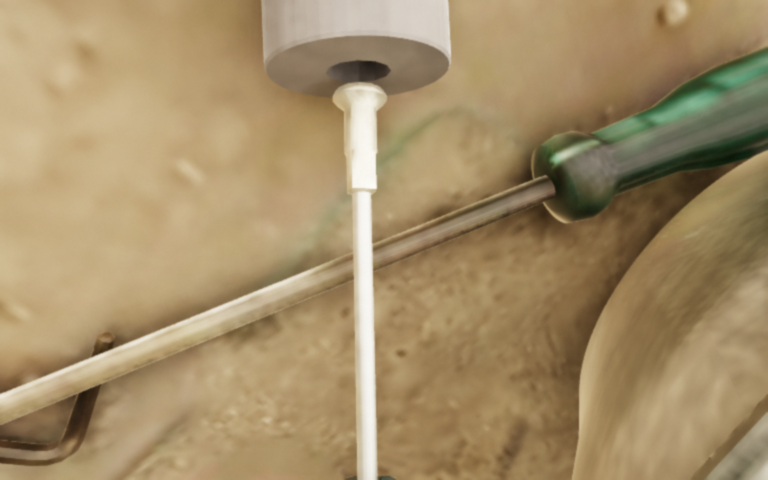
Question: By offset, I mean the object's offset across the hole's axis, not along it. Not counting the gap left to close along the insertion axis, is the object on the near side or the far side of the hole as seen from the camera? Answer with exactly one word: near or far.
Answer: far

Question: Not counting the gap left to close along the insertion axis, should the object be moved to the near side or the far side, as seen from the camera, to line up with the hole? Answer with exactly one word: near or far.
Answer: near

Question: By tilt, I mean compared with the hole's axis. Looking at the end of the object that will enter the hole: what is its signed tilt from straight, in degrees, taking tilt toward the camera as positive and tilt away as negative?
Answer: -6°

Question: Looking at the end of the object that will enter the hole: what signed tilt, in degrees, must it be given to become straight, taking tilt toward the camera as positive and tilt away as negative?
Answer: 6°
